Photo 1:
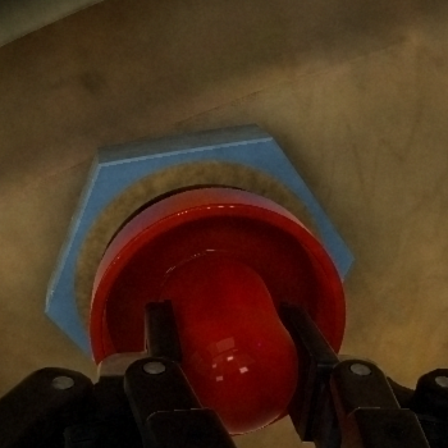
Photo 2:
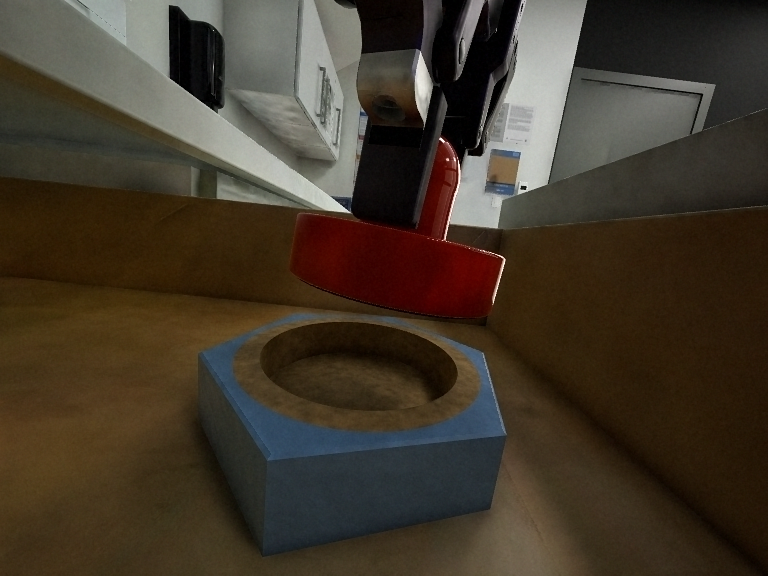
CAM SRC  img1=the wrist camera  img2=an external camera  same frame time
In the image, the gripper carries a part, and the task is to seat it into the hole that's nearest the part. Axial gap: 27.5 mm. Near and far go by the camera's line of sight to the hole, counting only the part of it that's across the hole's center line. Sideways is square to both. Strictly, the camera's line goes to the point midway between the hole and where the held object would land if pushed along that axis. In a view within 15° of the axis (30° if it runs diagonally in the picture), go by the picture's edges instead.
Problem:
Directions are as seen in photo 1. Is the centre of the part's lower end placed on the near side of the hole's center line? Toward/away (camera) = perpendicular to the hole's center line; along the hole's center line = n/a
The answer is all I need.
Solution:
yes
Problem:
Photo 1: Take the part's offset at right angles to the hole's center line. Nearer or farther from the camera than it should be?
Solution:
nearer
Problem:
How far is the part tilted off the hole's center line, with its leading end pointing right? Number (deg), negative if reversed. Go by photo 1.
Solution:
1
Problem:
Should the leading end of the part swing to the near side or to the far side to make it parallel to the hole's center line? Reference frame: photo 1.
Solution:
near side
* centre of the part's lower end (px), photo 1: (212, 304)
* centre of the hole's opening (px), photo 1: (203, 286)
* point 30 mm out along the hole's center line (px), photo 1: (219, 328)
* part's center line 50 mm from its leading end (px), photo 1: (240, 388)
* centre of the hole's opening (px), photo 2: (362, 351)
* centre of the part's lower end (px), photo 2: (389, 287)
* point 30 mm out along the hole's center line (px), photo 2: (370, 278)
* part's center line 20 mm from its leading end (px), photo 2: (400, 236)
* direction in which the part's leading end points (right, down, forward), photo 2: [-0.21, 0.96, 0.16]
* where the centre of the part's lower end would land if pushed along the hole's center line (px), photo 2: (381, 354)
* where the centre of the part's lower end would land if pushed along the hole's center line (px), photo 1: (198, 267)
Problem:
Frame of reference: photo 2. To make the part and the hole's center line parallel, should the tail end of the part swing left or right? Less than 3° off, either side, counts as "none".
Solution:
left
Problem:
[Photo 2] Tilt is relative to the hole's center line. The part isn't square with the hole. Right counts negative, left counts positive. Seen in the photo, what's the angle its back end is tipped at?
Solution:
-5°
